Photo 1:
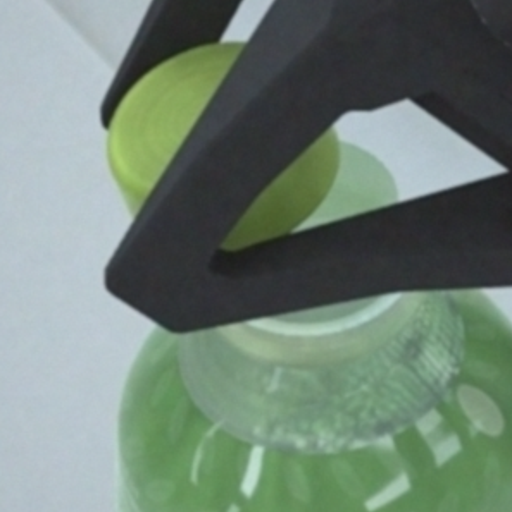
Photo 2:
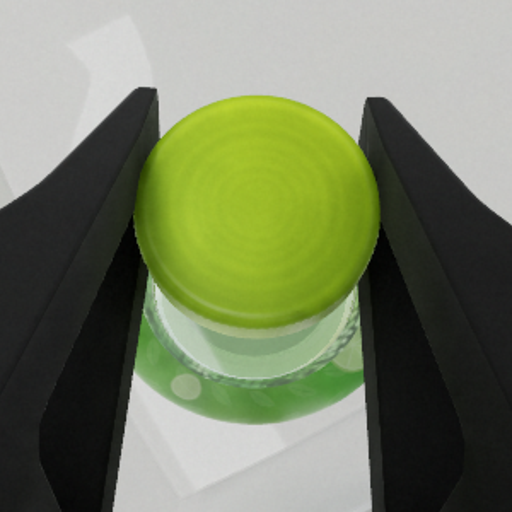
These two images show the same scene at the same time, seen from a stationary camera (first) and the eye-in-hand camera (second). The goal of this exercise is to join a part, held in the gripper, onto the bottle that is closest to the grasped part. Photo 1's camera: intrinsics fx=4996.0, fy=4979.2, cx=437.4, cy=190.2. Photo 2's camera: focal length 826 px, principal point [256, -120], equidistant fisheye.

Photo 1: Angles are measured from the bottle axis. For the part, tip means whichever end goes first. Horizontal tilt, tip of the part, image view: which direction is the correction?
Left
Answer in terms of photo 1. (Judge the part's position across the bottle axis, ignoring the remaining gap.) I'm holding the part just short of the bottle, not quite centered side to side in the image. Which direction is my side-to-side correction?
Rightward.
